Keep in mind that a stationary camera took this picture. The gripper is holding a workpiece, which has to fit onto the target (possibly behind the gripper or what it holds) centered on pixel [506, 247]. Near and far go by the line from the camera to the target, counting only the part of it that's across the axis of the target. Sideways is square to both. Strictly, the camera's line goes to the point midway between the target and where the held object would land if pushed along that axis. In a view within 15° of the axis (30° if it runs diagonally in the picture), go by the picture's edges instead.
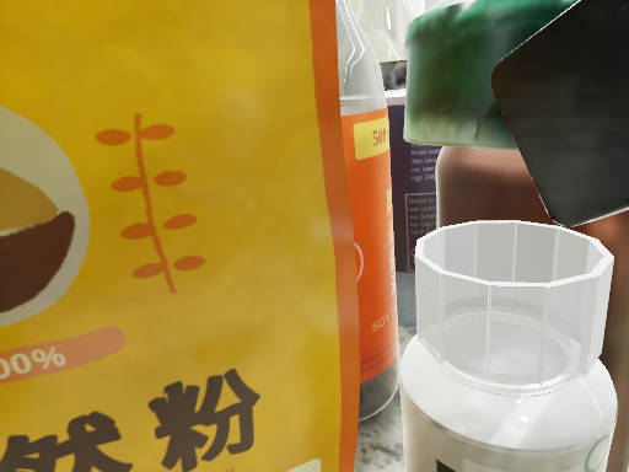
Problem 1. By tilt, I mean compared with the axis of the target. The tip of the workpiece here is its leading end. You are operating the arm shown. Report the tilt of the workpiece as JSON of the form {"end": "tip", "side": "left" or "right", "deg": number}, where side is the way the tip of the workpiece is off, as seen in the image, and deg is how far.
{"end": "tip", "side": "left", "deg": 4}
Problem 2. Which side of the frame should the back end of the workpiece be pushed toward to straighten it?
Left
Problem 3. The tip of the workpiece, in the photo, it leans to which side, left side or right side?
left
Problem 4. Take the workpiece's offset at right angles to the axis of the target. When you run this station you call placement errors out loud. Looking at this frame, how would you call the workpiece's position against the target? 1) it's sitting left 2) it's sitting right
2
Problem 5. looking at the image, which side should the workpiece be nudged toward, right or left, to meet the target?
left
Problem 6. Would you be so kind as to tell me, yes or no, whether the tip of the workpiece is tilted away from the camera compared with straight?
No
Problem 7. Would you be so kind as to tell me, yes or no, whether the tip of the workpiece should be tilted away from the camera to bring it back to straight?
Yes
